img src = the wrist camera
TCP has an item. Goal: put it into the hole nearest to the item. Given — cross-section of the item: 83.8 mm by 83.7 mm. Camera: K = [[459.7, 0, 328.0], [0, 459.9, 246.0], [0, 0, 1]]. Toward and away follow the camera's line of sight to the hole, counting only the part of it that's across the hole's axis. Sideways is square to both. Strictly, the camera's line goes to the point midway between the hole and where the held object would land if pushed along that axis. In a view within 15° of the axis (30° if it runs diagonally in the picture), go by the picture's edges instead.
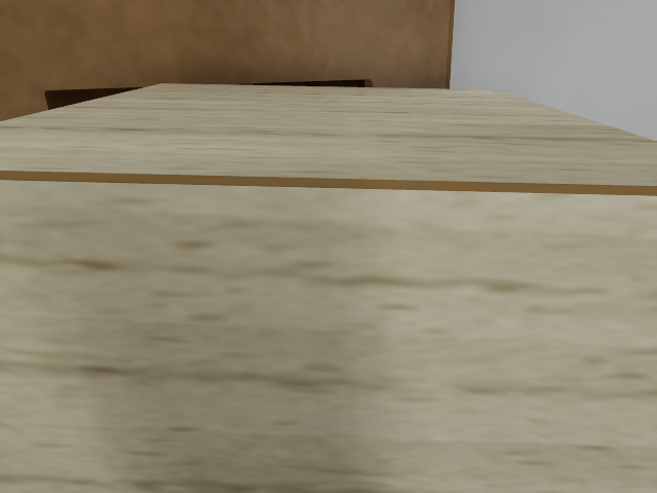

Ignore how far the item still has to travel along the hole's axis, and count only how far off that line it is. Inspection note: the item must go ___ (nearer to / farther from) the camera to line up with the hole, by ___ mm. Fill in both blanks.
Farther from, 11.9 mm
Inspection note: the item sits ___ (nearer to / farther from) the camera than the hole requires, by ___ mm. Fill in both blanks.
Nearer to, 11.9 mm
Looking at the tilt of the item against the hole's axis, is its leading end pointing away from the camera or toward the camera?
Toward
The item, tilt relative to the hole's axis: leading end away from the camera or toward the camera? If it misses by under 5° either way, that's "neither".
neither
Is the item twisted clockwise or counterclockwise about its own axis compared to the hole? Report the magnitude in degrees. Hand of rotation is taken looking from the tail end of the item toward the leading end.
Clockwise, 3°
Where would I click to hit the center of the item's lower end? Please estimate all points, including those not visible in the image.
[326, 241]
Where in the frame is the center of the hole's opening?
[225, 239]
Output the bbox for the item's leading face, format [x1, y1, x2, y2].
[160, 83, 498, 364]
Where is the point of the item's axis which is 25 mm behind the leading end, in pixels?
[322, 283]
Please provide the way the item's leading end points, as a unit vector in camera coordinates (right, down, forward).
[0.03, -0.41, 0.91]
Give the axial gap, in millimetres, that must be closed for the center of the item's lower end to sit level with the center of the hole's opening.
3.7 mm
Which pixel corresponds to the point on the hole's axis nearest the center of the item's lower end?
[222, 244]
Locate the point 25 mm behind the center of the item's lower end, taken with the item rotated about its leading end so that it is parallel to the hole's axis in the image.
[323, 279]
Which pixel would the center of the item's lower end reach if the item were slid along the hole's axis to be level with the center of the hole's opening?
[326, 236]
